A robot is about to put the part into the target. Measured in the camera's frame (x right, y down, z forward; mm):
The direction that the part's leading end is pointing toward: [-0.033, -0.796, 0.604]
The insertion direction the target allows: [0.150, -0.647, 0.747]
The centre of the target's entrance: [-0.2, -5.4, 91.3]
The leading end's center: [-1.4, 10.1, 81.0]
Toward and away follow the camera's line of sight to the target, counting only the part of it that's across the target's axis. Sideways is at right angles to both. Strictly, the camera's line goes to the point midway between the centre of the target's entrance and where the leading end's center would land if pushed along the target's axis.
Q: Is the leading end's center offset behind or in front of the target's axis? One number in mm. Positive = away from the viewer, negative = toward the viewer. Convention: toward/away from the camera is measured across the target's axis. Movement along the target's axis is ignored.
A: 4.7
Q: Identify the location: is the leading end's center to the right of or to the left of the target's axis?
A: Right
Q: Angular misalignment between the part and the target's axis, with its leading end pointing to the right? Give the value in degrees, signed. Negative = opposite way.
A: -12
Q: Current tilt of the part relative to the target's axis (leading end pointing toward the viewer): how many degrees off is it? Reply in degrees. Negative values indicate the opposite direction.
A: 10
